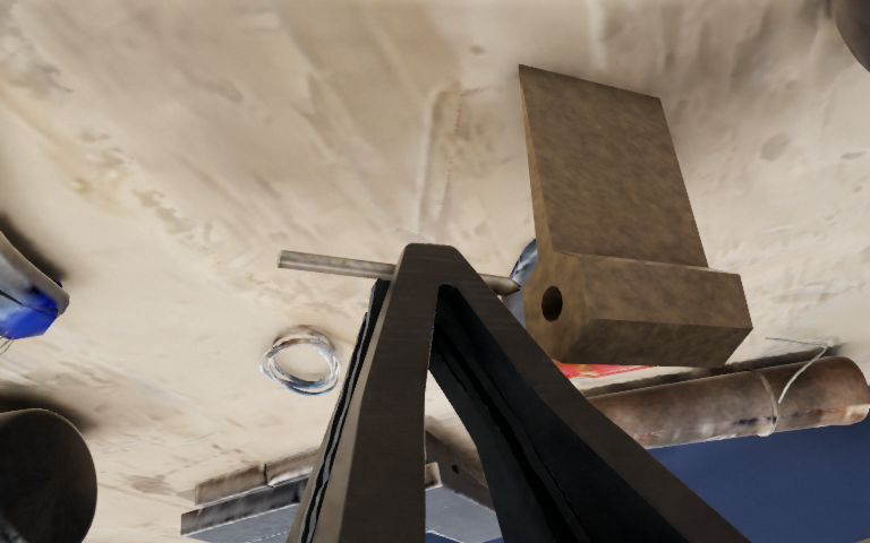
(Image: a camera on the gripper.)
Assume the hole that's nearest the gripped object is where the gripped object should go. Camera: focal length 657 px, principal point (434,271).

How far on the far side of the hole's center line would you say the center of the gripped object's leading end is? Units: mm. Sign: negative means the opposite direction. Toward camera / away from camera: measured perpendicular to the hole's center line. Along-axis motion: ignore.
1.5

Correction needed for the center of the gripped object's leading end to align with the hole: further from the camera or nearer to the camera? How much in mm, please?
Nearer, 1.5 mm

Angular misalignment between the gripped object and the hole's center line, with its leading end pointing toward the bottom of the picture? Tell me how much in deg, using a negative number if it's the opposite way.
2
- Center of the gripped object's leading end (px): (519,288)
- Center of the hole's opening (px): (551,303)
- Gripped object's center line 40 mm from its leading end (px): (327,264)
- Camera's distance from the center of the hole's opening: 13.7 cm
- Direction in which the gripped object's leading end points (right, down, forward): [0.91, 0.12, 0.40]
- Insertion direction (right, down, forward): [0.91, 0.08, 0.41]

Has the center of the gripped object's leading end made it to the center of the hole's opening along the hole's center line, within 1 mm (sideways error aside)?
No
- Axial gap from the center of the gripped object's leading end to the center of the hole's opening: 7.0 mm
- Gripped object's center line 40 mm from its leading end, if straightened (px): (326,272)
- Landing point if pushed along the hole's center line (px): (548,290)
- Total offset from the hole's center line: 3.1 mm
